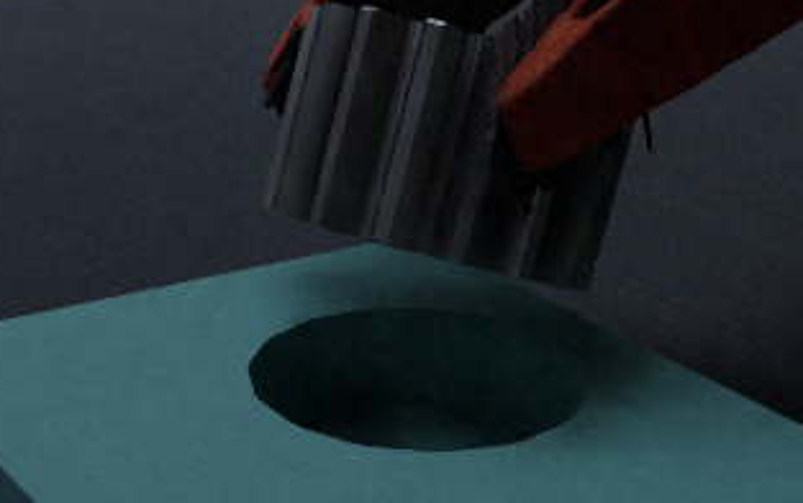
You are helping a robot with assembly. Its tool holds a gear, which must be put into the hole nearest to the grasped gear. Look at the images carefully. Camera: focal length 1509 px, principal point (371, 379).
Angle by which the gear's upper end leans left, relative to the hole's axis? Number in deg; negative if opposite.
-12
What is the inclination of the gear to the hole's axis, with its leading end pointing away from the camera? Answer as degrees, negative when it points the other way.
-18
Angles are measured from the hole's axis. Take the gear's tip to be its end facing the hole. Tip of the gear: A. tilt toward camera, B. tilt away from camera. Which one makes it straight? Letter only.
B
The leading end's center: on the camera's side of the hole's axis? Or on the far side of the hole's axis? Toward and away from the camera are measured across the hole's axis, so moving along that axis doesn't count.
far side
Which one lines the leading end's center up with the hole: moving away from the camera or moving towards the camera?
towards
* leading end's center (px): (424, 249)
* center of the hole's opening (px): (418, 372)
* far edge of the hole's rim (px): (421, 307)
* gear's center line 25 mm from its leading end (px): (475, 53)
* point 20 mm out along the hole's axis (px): (425, 222)
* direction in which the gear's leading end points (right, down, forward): [-0.25, 0.96, 0.13]
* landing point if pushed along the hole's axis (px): (419, 352)
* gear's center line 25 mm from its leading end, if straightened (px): (433, 51)
